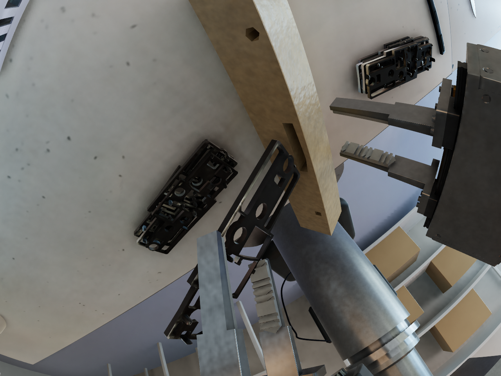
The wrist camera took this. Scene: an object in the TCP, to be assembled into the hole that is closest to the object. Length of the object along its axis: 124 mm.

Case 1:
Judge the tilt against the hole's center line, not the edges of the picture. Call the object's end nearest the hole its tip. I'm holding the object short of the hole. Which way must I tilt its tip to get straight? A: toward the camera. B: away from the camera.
B
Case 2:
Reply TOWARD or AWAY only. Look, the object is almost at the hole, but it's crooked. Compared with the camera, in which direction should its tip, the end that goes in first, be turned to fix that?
AWAY
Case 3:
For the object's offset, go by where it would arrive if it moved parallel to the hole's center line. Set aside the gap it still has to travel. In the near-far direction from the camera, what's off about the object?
It's too near the camera.
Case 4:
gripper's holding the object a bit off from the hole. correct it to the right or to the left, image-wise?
to the right
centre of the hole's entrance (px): [297, 149]
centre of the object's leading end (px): [290, 155]
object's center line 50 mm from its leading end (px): [247, 230]
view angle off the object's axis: 68 degrees
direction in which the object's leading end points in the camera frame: [0.50, -0.85, 0.19]
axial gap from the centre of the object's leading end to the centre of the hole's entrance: 9.2 mm
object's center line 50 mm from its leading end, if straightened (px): [247, 226]
